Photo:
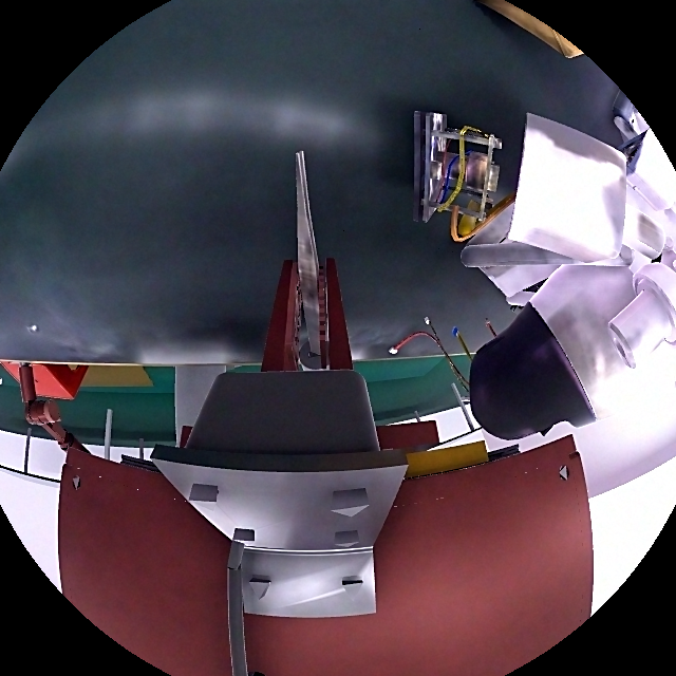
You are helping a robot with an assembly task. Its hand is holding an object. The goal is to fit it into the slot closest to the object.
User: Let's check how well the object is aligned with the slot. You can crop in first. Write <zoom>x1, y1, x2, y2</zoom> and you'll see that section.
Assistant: <zoom>240, 270, 350, 380</zoom>
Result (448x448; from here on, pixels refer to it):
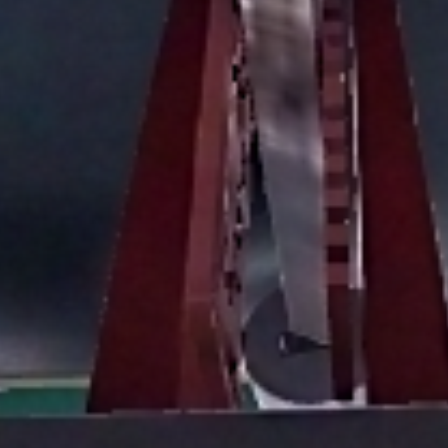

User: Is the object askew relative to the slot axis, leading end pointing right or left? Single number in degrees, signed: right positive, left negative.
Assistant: -4

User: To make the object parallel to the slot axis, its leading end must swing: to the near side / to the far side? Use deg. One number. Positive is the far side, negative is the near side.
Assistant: -3

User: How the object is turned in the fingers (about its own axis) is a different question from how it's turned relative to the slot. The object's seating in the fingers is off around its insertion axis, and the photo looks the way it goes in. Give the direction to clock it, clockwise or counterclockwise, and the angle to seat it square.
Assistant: counterclockwise, 25°

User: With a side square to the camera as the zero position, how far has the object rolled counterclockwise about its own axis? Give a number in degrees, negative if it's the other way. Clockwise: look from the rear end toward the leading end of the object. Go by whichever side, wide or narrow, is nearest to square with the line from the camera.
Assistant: -30

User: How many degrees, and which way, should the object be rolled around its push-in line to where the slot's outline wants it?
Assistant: 34° counterclockwise.

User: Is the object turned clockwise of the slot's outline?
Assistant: Yes.

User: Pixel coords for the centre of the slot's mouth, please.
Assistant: (313,339)

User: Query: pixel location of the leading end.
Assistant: (315,334)

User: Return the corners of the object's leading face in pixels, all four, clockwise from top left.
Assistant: (294,320), (342,338), (337,349), (289,330)

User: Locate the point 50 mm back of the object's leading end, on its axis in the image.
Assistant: (298,141)

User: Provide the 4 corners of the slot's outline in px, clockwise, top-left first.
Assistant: (280,335), (342,322), (346,343), (283,355)

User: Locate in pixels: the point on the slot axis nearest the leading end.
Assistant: (312,334)
